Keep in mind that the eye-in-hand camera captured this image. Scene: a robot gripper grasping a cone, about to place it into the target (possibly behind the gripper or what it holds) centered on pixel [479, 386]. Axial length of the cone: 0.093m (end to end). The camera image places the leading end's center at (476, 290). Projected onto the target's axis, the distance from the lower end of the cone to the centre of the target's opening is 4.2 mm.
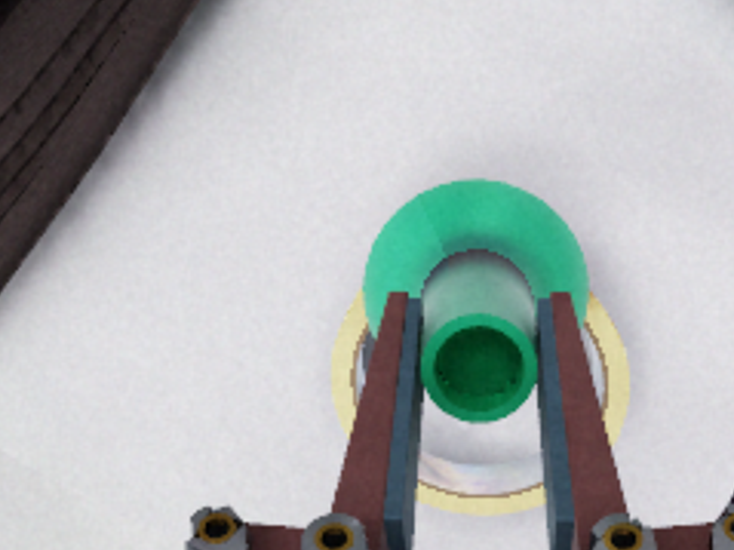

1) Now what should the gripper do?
Swing the cone's back end 4° left, pivoting on its leading end. Move the cone 32.2 mm toward the bottom of the picture. Then push it straight in.

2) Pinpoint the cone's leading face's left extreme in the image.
(363, 289)

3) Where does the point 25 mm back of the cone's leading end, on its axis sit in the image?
(477, 307)

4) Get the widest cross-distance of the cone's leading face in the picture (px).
224 px

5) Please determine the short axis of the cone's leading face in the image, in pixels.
217 px

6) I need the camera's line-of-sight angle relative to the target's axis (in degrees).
17°

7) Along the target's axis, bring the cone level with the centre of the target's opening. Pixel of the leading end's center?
(476, 288)
